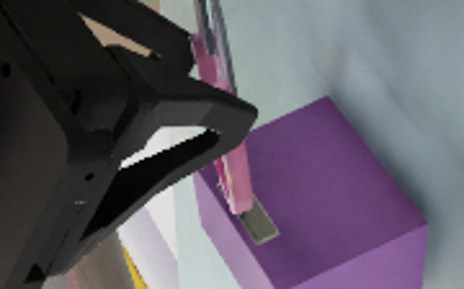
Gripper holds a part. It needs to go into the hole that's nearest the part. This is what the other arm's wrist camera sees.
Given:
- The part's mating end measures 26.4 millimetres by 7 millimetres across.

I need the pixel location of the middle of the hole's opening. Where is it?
[247, 208]
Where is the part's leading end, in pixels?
[236, 195]
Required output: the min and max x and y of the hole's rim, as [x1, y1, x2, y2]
[218, 175, 277, 242]
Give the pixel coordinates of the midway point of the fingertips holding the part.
[219, 92]
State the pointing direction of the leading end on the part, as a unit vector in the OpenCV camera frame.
[0.23, 0.56, 0.80]
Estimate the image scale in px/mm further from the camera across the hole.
2.3
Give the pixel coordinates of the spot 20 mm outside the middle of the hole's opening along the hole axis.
[243, 173]
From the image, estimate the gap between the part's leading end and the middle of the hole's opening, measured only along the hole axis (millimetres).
10.4 mm
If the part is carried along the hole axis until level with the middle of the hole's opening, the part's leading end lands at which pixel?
[238, 213]
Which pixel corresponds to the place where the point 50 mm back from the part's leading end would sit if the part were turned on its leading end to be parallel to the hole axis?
[224, 99]
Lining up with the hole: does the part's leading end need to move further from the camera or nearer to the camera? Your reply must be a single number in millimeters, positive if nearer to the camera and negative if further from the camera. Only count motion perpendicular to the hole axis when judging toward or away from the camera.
-1.7
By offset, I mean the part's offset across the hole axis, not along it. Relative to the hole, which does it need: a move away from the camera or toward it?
away
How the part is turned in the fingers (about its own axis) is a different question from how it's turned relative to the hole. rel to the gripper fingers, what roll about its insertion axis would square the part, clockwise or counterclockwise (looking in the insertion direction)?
counterclockwise
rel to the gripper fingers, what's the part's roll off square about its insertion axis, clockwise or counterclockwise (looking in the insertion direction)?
clockwise
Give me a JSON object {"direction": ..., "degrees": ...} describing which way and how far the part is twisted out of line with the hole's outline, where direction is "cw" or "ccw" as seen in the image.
{"direction": "cw", "degrees": 10}
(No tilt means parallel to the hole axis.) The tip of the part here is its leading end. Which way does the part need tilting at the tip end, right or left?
Left
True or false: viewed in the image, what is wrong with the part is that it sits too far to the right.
False
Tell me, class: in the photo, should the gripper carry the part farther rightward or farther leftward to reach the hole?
It should carry it farther rightward.
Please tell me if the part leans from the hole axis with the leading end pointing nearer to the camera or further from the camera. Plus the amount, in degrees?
nearer, 1°
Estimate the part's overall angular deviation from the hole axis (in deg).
2°
